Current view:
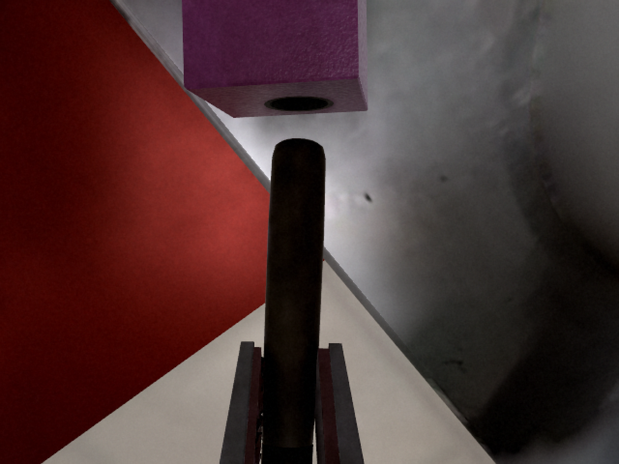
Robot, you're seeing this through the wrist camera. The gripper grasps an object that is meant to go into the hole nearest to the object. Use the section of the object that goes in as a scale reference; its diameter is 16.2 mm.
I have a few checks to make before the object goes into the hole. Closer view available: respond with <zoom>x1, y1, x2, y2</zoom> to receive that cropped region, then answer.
<zoom>180, 20, 520, 360</zoom>
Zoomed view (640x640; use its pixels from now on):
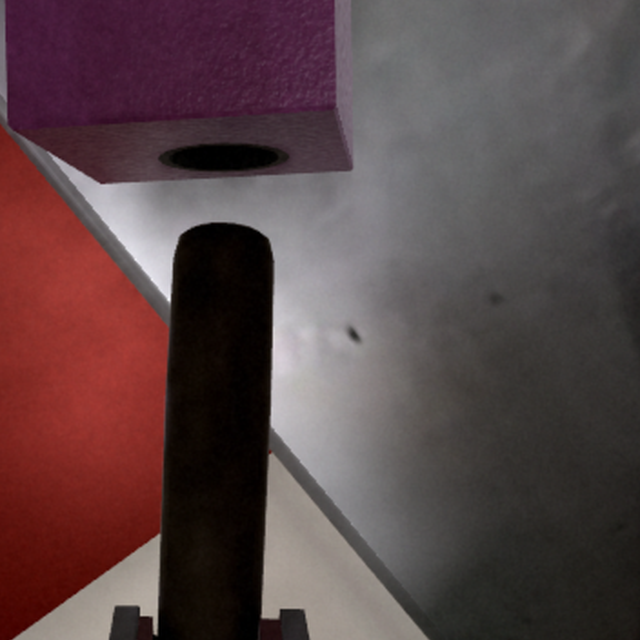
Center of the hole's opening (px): (223, 158)
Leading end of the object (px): (224, 235)
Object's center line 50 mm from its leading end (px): (211, 555)
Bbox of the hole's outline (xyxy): [168, 145, 279, 170]
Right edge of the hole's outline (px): (279, 157)
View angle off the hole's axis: 78 degrees
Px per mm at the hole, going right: 6.4
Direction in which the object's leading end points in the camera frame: [0.03, -0.98, 0.17]
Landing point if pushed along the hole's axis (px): (223, 163)
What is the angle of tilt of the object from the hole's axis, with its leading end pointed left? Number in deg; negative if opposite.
-3
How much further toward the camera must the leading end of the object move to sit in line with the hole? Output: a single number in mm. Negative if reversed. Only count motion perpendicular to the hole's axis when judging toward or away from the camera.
3.3
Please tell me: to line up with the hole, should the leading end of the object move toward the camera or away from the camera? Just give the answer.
Toward
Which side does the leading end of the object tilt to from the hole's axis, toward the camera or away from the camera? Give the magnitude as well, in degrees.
Away, 11 degrees
